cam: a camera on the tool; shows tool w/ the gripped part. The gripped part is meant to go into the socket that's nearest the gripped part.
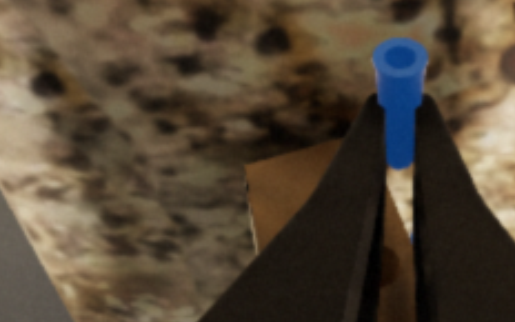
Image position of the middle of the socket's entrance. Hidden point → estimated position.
(379, 266)

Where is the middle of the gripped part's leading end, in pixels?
(399, 161)

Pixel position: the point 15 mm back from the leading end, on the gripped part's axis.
(400, 108)

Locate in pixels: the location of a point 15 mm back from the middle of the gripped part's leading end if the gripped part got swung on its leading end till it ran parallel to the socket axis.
(401, 103)

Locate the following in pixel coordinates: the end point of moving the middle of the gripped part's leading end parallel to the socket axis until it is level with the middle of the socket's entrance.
(397, 234)

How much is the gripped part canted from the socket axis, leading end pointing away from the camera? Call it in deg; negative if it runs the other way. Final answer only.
5

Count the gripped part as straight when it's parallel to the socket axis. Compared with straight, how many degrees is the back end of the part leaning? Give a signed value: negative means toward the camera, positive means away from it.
-5°

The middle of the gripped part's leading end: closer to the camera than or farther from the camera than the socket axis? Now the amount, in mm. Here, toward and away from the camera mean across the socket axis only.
6.8 mm farther

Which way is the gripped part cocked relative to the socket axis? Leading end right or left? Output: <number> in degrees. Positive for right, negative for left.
1
